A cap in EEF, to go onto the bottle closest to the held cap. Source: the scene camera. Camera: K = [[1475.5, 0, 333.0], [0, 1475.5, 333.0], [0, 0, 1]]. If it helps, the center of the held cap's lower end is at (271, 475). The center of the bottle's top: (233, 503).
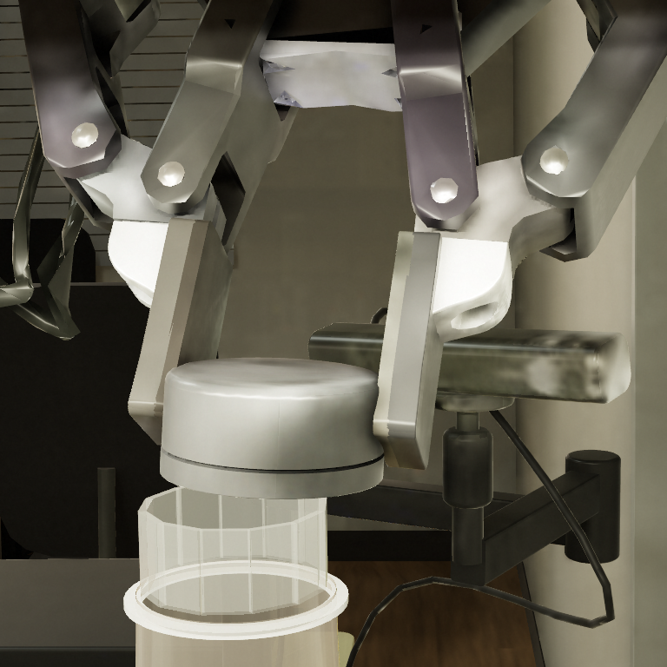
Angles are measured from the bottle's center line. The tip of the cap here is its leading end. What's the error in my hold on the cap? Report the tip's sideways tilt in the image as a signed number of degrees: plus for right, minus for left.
-4°
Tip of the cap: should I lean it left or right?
Right.
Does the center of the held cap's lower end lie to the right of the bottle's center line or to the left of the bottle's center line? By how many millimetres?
6.7 mm right
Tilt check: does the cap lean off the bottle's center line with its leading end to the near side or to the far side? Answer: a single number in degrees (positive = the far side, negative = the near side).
-1
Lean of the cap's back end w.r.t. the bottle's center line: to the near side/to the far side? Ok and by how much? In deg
1° to the far side
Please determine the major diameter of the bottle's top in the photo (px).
189
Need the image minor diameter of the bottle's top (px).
49
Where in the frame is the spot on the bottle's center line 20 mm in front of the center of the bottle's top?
(230, 390)
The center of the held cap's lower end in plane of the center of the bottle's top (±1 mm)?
no
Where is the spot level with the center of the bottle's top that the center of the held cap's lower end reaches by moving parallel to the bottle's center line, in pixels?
(272, 503)
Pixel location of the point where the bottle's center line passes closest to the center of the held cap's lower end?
(232, 475)
